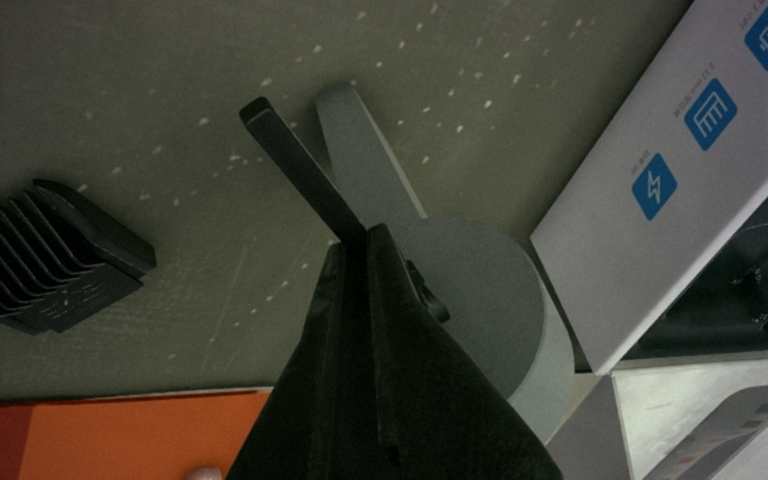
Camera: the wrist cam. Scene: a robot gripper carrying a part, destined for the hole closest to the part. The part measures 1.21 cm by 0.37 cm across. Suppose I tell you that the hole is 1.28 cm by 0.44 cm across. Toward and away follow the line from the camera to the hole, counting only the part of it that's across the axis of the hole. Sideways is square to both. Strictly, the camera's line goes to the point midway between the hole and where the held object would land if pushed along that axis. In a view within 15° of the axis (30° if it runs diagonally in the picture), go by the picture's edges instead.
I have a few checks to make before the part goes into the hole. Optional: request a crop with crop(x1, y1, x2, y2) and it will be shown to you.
crop(320, 230, 490, 400)
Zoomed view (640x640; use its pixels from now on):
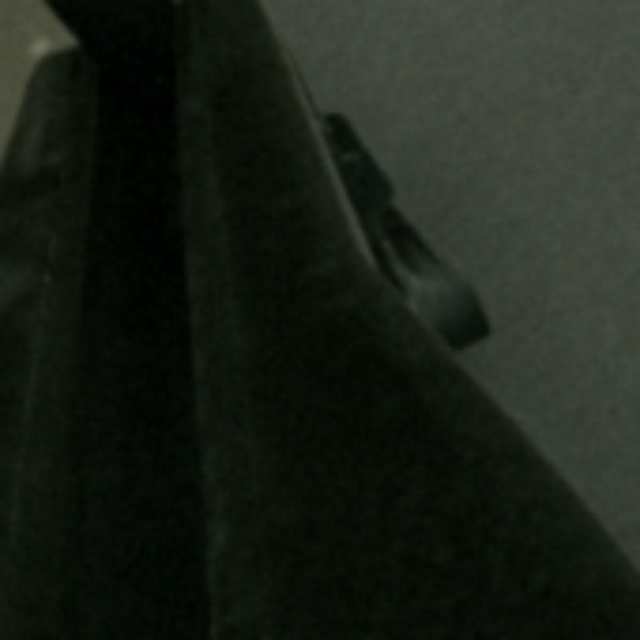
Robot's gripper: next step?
Turn the part 10° clockwise, as seen from its tail end. Then slide it straight in.
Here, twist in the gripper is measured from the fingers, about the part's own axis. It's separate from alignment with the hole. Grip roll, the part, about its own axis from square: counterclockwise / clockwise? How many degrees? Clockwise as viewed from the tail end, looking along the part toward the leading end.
counterclockwise, 17°
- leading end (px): [375, 328]
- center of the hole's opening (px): [387, 351]
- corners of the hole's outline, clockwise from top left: [283, 367], [469, 276], [493, 334], [304, 425]
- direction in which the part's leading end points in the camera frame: [0.36, 0.48, 0.80]
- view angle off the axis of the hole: 31°
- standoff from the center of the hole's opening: 2.9 mm
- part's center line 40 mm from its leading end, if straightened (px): [119, 4]
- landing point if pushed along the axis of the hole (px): [390, 347]
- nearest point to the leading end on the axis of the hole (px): [372, 331]
